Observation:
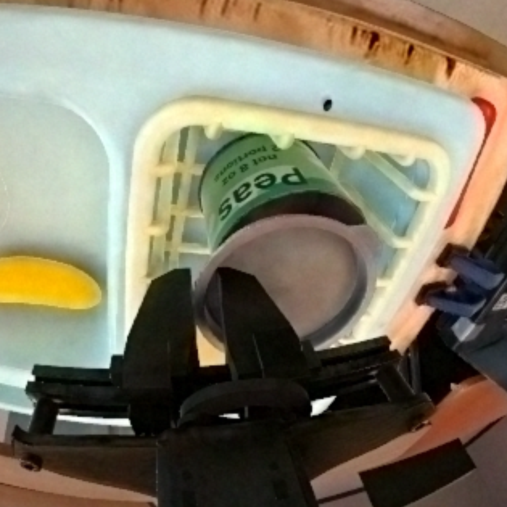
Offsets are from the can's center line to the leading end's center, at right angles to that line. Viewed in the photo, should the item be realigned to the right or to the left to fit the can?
Right

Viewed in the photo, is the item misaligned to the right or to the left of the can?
Left

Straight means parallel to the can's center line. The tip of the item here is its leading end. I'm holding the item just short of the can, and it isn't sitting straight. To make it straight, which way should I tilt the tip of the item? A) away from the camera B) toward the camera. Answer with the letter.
B
